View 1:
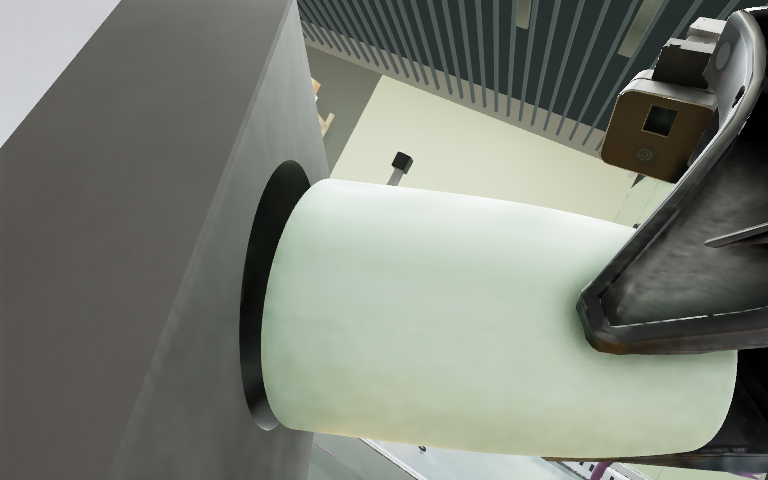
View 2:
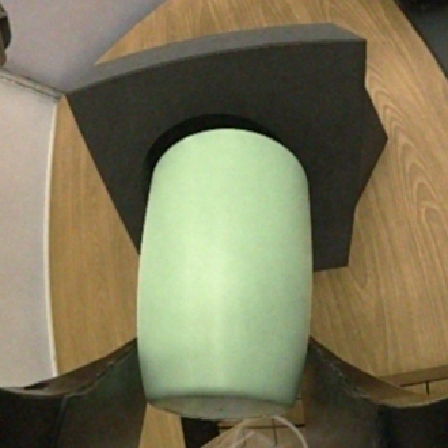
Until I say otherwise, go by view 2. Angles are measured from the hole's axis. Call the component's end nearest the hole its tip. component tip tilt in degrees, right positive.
7
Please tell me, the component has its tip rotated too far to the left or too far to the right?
Too far to the right.
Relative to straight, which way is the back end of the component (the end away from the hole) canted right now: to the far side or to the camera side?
Far side
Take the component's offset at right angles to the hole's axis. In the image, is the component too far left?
No
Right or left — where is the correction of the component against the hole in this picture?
Left
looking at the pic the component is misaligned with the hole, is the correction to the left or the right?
to the left
